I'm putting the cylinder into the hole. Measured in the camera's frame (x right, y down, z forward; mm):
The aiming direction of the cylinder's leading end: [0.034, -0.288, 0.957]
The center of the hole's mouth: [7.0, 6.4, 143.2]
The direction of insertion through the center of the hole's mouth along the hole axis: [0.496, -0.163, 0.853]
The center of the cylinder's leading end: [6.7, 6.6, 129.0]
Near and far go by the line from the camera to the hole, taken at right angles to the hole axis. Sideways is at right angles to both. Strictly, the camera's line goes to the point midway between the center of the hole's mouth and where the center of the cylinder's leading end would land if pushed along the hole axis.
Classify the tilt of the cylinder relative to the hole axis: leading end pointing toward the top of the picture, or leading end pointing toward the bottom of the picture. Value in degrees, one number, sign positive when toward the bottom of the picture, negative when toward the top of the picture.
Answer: -18

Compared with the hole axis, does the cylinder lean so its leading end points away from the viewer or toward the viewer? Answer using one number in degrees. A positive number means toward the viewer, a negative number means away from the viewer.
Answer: -22

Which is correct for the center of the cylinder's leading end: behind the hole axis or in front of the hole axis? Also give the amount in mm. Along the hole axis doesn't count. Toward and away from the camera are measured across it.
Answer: 7 mm in front
